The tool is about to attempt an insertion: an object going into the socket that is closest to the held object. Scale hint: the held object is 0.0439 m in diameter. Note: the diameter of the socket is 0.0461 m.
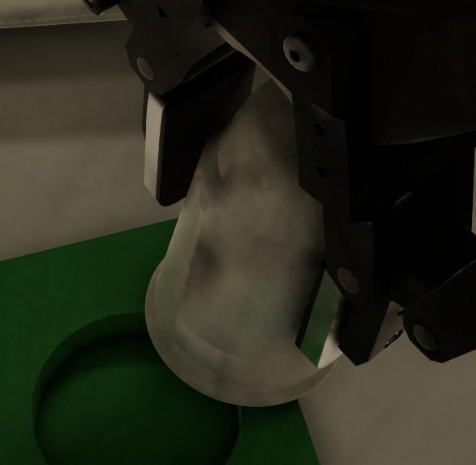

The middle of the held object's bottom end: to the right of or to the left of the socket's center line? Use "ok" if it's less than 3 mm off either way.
Right
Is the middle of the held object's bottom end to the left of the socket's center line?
No
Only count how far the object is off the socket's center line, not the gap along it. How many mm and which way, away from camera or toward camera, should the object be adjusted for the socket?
17.5 mm toward the camera.
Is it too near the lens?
No
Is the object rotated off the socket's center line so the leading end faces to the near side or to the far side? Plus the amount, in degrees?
8 deg to the near side
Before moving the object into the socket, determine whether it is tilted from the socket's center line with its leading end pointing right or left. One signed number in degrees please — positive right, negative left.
-10
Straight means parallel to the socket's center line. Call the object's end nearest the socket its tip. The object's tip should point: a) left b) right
b
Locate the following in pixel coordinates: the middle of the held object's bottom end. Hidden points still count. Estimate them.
[243, 320]
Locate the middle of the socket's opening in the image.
[136, 407]
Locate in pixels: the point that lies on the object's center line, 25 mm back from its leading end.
[268, 256]
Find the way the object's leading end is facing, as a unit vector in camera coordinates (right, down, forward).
[-0.14, 0.57, 0.81]
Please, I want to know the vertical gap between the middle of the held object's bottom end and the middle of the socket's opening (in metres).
0.0094
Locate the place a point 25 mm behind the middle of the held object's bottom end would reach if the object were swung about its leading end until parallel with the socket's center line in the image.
[247, 269]
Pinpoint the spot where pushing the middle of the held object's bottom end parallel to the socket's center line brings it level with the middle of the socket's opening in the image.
[241, 338]
